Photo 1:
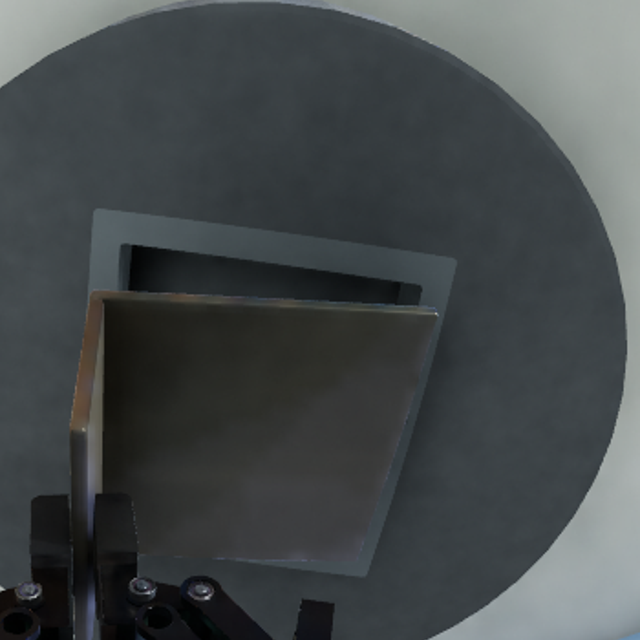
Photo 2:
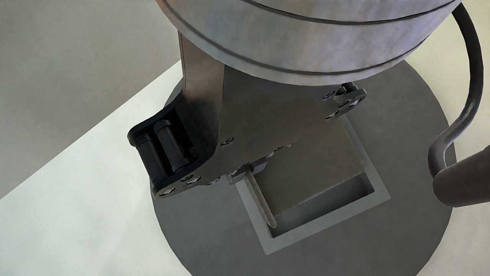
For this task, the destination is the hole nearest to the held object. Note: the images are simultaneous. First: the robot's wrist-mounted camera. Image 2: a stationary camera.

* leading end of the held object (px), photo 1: [245, 442]
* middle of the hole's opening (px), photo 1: [248, 414]
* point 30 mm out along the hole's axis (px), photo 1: [243, 481]
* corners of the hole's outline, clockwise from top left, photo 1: [120, 242], [423, 285], [349, 554], [97, 517]
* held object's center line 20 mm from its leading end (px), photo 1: [249, 509]
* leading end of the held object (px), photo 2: [286, 136]
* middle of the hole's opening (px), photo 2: [294, 157]
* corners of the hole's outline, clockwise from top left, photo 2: [221, 126], [316, 82], [375, 191], [270, 239]
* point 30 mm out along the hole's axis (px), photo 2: [294, 147]
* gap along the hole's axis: 27.7 mm
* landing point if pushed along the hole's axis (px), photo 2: [287, 146]
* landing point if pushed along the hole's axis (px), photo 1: [249, 383]
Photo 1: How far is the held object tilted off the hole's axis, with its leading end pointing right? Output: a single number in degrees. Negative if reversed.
-6
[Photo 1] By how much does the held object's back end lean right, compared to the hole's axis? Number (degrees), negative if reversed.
6
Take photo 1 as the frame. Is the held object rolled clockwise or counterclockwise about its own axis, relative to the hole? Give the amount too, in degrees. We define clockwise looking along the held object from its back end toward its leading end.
2° counterclockwise
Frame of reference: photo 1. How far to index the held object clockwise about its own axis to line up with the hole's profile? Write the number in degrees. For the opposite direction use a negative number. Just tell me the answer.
2
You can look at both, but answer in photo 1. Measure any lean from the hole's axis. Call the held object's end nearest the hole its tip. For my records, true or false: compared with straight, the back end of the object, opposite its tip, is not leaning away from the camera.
False
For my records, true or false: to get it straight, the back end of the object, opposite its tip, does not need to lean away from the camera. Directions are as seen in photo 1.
True
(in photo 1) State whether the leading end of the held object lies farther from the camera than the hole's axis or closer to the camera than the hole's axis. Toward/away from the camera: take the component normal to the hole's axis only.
closer
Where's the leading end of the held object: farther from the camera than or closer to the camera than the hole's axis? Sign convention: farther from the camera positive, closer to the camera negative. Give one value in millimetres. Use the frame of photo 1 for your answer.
-9.2
